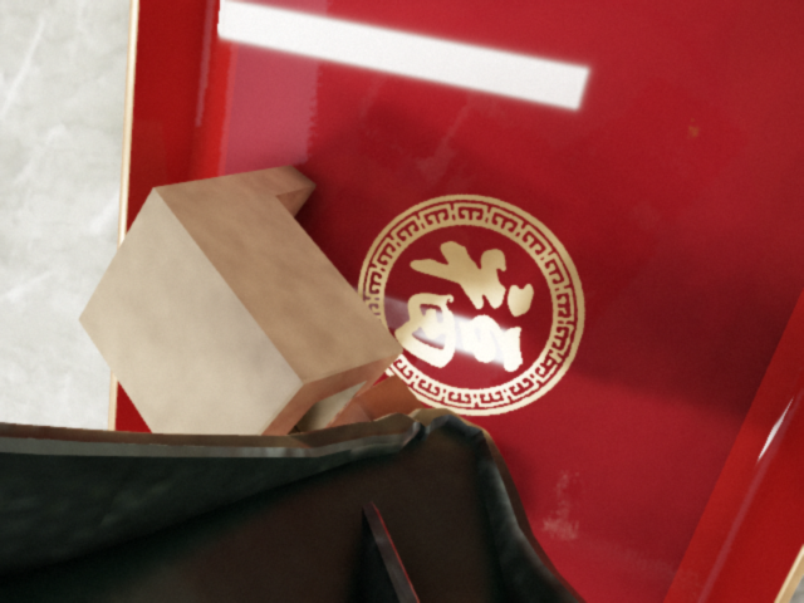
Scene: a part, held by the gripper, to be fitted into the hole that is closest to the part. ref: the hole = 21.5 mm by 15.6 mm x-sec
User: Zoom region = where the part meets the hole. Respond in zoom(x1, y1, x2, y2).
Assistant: zoom(240, 290, 460, 510)
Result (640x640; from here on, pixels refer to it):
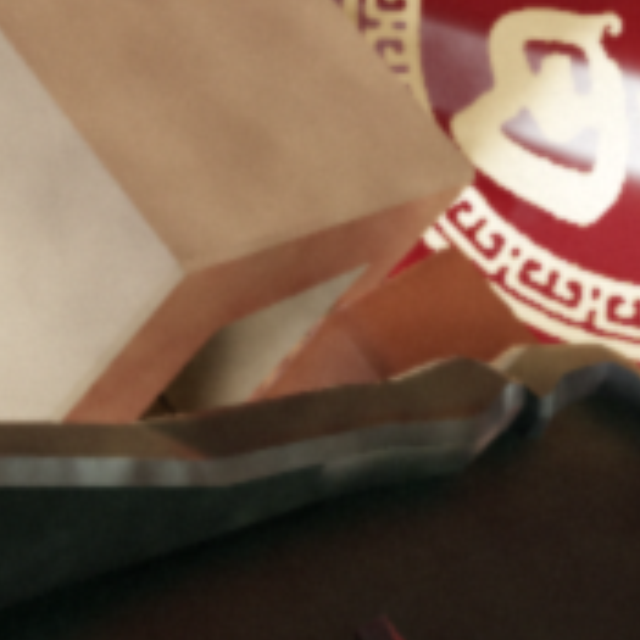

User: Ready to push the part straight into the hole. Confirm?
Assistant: Not yet. Tilt the part's rear end 4° further from the camera, pivoting on its leading end. Shift the part 6 mm to the left and 9 mm further from the camera. Then push it straight in.
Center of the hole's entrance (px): x=213, y=388
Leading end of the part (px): x=310, y=352
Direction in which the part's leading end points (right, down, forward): [-0.62, -0.70, 0.35]
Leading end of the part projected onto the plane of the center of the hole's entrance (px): x=272, y=302
